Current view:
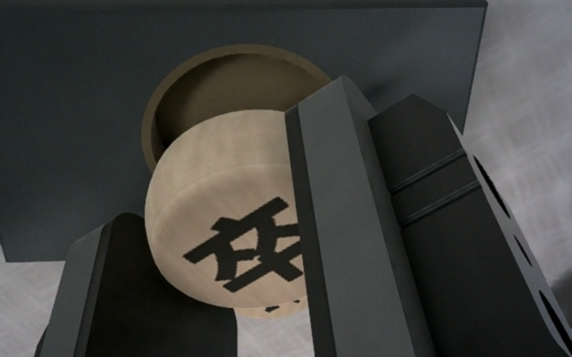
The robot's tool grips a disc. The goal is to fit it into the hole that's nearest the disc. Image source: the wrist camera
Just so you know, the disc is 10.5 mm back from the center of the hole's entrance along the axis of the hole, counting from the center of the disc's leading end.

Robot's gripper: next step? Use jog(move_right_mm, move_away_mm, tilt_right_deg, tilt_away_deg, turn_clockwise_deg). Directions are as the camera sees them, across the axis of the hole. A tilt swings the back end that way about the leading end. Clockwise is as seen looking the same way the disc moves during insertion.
jog(-0.2, 0.9, -3, -10, 0)
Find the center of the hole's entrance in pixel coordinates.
(247, 141)
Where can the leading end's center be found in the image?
(251, 181)
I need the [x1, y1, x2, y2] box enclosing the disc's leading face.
[151, 103, 347, 245]
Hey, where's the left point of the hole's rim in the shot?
(151, 146)
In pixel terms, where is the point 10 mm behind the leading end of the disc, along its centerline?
(259, 244)
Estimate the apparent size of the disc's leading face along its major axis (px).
197 px
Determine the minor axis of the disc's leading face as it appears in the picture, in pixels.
141 px
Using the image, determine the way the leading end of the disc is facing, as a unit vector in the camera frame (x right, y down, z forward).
[-0.13, -0.69, 0.71]
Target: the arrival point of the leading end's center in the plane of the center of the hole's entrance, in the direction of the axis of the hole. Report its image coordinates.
(248, 135)
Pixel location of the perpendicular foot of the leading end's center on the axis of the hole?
(249, 187)
